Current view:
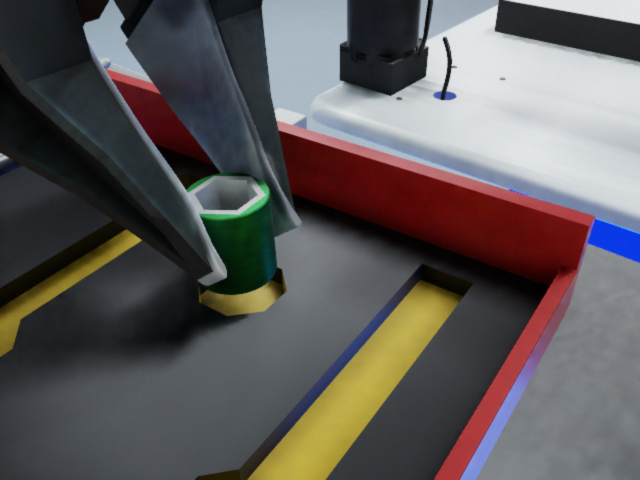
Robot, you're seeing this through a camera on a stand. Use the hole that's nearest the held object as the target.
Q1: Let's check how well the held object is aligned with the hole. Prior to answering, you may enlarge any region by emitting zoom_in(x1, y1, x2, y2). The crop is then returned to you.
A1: zoom_in(130, 170, 350, 390)
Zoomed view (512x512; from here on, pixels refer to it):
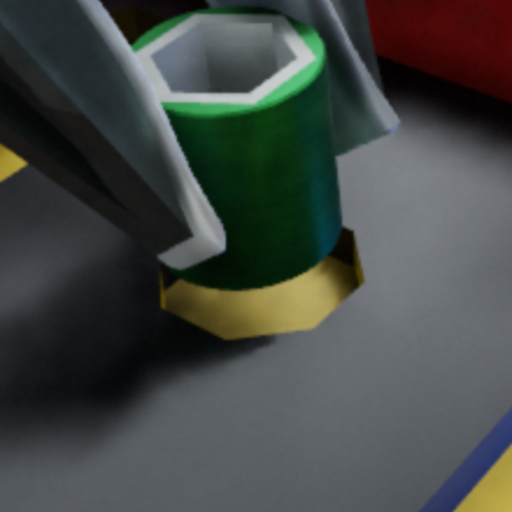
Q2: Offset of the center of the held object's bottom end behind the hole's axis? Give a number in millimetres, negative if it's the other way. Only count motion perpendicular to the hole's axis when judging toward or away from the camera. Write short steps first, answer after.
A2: Lower end at (248, 229), hole at (260, 267)
Gap along the axis ≈ 8.1 mm
Pushed straight in, it lands at (254, 282)
Its miss has a component of 14.0 px toward the viewer
Scale that way ≈ 5.29 px/mm
Offset = 14.0 / 5.29 = 2.6 mm
Answer: -2.6
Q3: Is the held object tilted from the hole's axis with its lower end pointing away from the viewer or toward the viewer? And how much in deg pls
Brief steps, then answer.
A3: If it were straight, the held object would be seen about 52° from end-on
It's seen about 52° from end-on
Its tail end leans 52 - 52 = 0°
Answer: 0°
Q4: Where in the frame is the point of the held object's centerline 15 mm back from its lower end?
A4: (233, 125)
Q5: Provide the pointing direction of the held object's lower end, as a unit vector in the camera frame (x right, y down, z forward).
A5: [0.03, 0.80, 0.60]
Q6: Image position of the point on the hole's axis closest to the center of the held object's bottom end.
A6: (255, 215)
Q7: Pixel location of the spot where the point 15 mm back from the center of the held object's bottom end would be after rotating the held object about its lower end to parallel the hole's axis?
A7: (237, 124)
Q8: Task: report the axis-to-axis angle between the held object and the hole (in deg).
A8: 2
